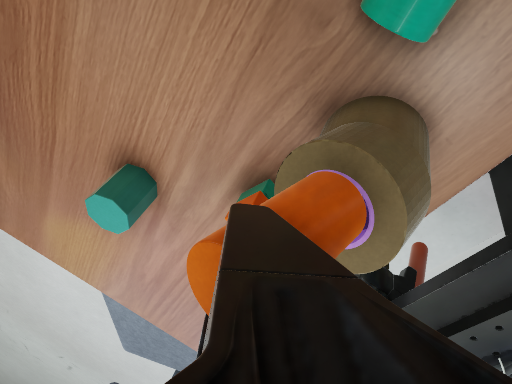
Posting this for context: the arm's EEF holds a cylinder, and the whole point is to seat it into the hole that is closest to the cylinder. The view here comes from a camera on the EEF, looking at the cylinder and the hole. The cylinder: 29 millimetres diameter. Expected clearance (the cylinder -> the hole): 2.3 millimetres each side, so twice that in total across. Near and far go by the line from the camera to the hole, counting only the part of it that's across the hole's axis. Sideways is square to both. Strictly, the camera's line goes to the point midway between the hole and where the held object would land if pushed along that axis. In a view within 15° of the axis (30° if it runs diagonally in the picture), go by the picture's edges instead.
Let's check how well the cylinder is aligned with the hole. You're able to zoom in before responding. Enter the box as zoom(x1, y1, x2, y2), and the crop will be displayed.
zoom(282, 90, 512, 320)
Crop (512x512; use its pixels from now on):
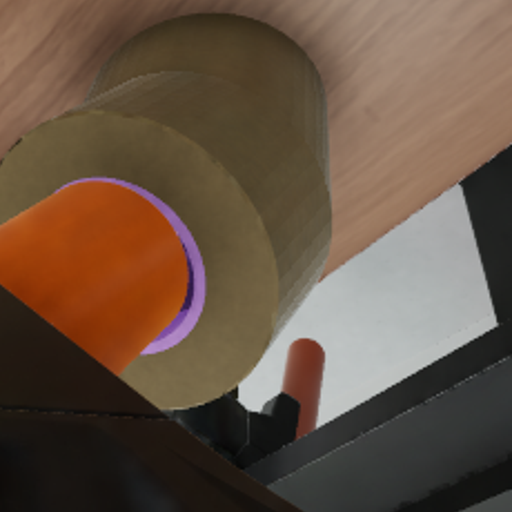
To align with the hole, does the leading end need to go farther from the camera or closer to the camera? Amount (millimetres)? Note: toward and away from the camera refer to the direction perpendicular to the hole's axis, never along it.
Farther, 15 mm
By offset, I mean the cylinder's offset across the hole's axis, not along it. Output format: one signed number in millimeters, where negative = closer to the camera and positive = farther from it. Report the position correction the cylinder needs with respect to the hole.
15
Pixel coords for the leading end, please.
(108, 260)
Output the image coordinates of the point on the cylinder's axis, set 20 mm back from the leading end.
(46, 308)
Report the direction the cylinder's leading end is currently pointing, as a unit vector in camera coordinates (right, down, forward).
[0.62, -0.34, 0.71]
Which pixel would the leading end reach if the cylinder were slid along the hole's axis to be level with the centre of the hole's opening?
(156, 222)
